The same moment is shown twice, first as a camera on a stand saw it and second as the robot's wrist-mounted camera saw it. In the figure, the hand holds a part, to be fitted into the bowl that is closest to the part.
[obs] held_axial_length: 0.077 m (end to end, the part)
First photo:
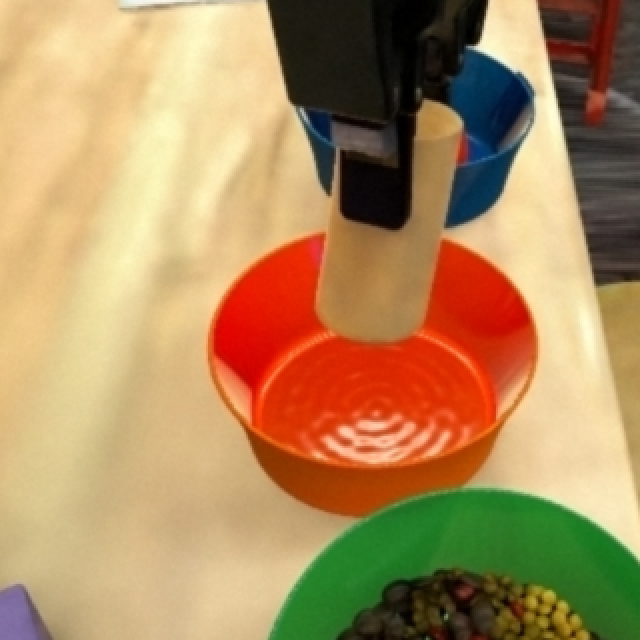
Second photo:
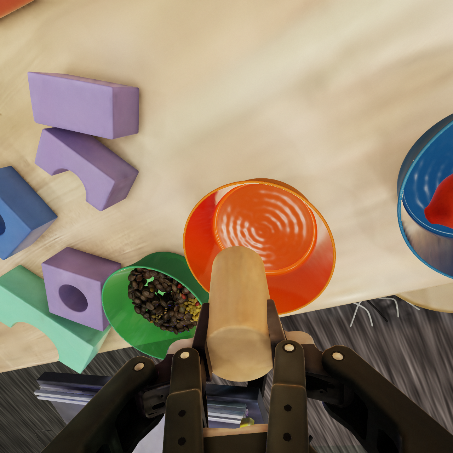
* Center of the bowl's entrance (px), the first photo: (379, 331)
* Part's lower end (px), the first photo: (370, 312)
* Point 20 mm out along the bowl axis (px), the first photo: (380, 293)
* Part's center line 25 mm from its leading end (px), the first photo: (379, 252)
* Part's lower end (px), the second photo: (238, 267)
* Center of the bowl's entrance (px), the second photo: (254, 255)
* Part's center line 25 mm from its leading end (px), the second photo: (237, 289)
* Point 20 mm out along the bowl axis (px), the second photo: (249, 269)
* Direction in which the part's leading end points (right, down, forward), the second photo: [0.05, -0.43, 0.90]
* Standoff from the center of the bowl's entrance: 18.7 mm
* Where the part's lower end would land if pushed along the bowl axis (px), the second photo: (243, 255)
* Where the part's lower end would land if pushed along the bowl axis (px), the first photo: (369, 347)
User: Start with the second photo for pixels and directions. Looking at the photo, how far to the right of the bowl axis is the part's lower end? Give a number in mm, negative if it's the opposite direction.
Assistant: -7.9
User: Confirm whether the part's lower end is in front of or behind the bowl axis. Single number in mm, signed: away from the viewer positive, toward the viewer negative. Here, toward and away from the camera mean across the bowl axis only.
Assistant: 3.4
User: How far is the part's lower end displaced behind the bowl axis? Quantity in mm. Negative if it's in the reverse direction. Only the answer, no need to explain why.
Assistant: 3.4
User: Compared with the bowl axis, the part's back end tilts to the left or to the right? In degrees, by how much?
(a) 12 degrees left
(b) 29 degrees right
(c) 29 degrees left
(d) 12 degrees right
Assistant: d
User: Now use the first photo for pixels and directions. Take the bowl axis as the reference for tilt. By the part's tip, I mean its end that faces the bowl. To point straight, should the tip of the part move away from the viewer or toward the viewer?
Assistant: away
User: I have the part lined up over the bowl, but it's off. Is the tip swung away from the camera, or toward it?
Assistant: Toward the camera.
